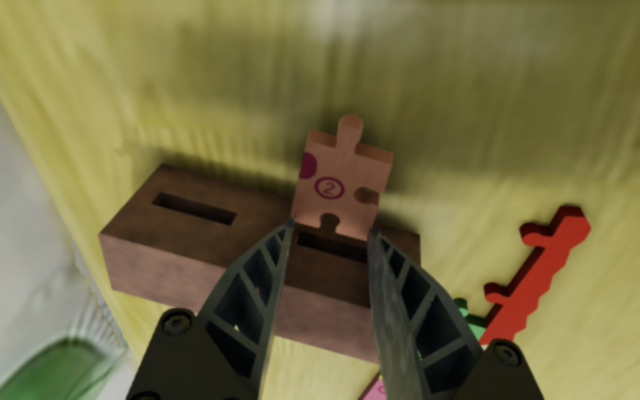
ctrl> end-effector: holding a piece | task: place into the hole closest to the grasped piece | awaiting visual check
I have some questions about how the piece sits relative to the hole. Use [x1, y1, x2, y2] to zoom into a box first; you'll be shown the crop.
[220, 80, 450, 310]
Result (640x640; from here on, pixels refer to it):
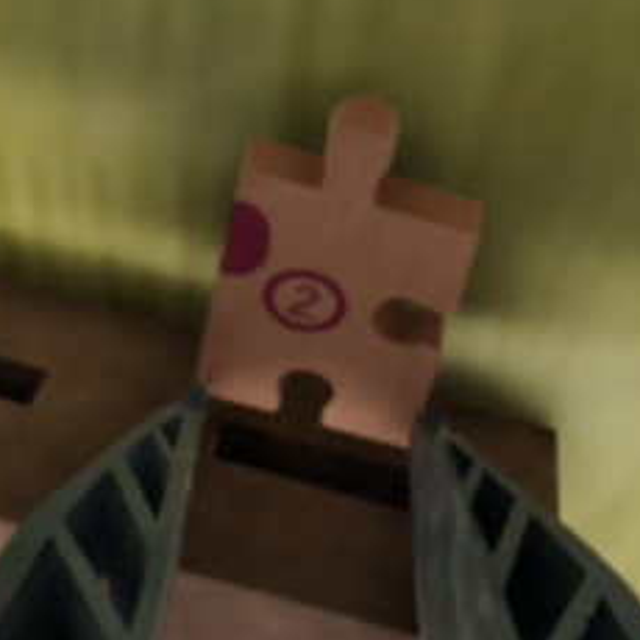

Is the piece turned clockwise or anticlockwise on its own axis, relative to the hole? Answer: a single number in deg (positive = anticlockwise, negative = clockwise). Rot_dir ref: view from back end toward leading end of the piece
1

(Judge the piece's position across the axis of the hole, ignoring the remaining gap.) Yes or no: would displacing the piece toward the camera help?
Yes

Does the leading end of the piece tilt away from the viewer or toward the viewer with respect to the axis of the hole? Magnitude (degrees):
Away, 6°

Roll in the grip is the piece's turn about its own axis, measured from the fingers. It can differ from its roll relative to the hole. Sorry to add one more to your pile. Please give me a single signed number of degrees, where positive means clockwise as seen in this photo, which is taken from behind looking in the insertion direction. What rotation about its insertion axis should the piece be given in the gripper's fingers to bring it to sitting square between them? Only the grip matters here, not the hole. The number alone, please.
-8

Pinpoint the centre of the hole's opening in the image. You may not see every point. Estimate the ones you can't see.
x=324, y=467

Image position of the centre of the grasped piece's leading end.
x=305, y=403

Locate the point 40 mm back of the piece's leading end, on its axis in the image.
x=380, y=178

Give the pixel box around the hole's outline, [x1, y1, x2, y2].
[209, 418, 436, 518]

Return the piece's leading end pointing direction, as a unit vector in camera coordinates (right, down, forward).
[-0.19, 0.67, 0.72]

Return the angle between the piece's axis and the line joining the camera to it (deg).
41°

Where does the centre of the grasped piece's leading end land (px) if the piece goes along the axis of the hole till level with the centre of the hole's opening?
x=292, y=445

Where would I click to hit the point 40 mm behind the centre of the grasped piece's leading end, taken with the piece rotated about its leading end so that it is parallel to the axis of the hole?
x=380, y=157

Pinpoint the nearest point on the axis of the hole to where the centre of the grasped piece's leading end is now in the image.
x=339, y=426
